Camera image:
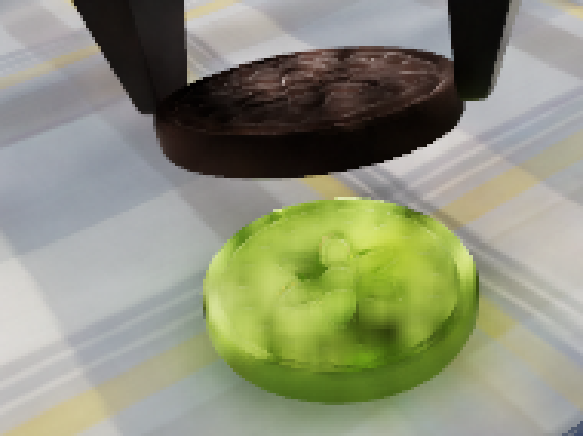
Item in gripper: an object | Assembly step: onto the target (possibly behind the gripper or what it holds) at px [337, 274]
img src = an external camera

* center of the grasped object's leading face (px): (308, 128)
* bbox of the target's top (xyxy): [201, 194, 479, 376]
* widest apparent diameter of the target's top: 279 px
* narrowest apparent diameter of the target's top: 180 px
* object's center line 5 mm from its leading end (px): (303, 94)
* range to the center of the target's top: 14.7 cm
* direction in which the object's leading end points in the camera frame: [0.17, 0.89, 0.43]
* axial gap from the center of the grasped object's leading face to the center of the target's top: 0.0258 m
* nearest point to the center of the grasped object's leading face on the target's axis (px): (330, 134)
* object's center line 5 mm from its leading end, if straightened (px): (306, 97)
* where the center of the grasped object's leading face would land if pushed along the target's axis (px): (317, 267)
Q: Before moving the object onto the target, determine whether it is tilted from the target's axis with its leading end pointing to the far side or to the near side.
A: near side
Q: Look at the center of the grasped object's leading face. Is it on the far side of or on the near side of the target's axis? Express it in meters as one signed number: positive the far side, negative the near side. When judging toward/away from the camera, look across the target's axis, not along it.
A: 0.0022
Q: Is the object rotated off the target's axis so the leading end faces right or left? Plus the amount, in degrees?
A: right, 4°
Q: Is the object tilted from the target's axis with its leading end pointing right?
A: yes
